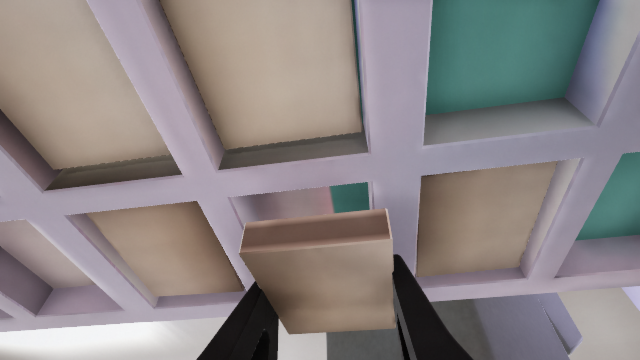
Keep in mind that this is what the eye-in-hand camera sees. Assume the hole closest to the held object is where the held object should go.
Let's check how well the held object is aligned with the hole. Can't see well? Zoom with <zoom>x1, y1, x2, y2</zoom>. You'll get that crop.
<zoom>190, 80, 470, 360</zoom>
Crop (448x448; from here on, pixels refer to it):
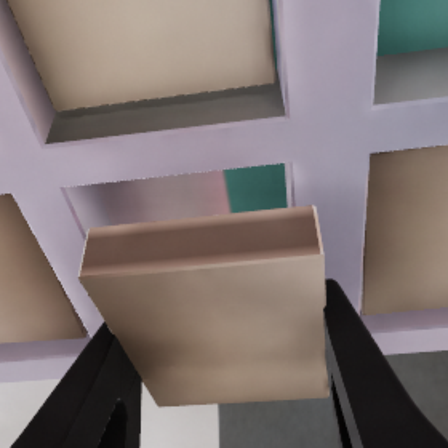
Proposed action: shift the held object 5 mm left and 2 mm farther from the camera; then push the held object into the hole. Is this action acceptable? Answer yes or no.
No. Swing the held object's back end 3° closer to the camera, pivoting on its leading end. Then make that move, and slide it straight in.
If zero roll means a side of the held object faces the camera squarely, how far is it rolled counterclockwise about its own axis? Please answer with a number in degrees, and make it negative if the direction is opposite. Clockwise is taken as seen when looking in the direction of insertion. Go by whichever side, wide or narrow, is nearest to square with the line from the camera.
8
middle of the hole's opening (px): [199, 273]
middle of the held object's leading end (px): [222, 299]
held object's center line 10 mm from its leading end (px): [223, 348]
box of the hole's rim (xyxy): [61, 162, 301, 350]
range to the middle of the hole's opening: 11.5 cm
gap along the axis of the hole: 7 mm
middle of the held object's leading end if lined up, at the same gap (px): [199, 304]
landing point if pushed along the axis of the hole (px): [221, 268]
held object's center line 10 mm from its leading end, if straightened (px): [224, 346]
